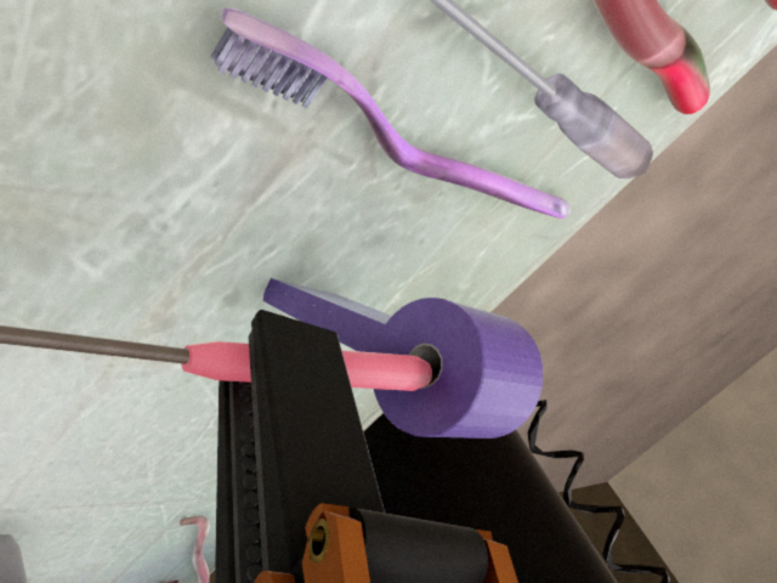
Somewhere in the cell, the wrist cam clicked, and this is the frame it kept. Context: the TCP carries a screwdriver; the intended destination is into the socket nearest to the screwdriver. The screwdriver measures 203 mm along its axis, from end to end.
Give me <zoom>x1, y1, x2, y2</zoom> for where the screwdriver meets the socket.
<zoom>320, 320, 470, 470</zoom>
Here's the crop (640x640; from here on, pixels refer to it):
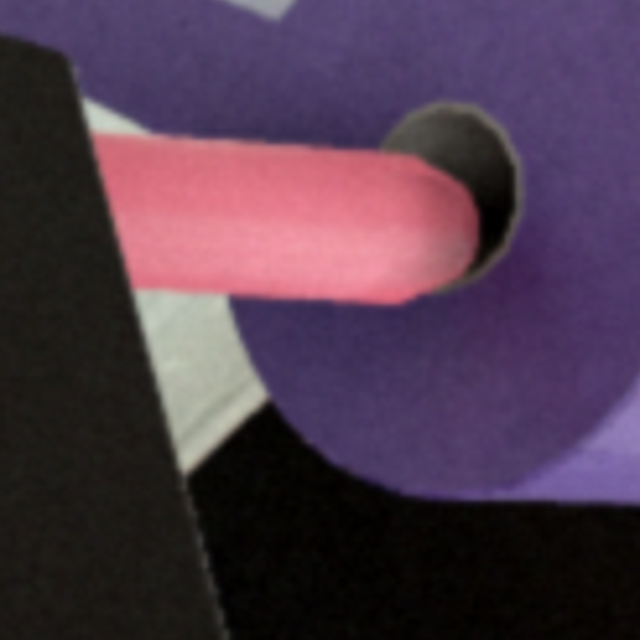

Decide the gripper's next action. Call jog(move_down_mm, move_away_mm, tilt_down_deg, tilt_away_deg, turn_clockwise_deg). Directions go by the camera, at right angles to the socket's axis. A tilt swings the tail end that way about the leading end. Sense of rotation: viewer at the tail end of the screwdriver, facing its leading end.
jog(-2.3, 2.6, -2, -10, 0)
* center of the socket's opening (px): (442, 196)
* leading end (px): (443, 231)
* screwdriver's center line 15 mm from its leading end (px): (273, 217)
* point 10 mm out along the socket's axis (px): (354, 183)
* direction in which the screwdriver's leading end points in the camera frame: [0.75, 0.14, 0.64]
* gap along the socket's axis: 2.9 mm
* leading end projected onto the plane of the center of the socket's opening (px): (468, 235)
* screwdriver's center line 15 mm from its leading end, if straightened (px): (305, 212)
